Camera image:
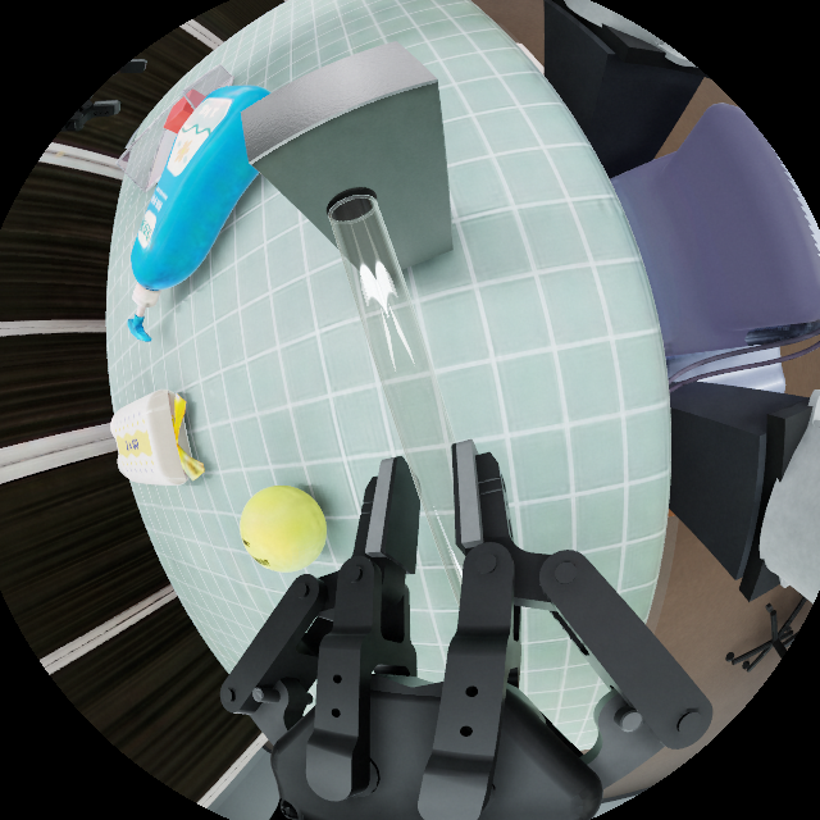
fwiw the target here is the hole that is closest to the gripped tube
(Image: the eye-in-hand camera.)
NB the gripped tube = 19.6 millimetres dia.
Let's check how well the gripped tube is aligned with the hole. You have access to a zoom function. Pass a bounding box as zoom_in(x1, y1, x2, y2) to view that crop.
zoom_in(250, 80, 530, 360)
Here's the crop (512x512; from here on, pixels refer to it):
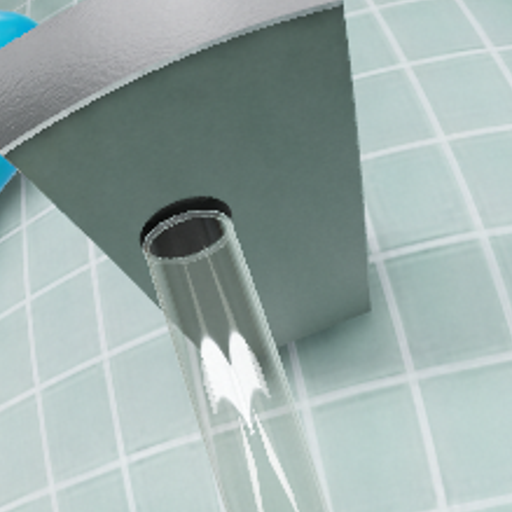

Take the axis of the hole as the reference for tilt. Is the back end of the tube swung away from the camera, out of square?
Yes

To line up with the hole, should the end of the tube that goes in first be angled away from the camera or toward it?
away

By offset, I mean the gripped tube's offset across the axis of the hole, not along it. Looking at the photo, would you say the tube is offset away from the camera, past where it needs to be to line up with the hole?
No

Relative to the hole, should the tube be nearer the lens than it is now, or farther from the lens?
Farther

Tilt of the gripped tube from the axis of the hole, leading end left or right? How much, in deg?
Right, 3°

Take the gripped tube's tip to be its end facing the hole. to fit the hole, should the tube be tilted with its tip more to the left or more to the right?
left

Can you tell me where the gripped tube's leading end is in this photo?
(187, 236)

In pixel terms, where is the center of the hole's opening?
(186, 229)

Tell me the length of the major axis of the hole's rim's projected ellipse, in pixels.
97 px

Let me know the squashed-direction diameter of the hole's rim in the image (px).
55 px

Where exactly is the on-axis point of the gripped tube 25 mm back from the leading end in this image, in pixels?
(220, 335)

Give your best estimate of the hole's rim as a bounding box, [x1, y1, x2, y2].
[139, 196, 232, 258]

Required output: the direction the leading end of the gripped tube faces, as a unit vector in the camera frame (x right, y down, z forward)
[-0.31, -0.94, -0.12]

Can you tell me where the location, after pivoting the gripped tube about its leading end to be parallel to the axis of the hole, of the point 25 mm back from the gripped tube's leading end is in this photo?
(225, 328)

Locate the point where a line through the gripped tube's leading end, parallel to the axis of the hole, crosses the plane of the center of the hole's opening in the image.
(183, 225)
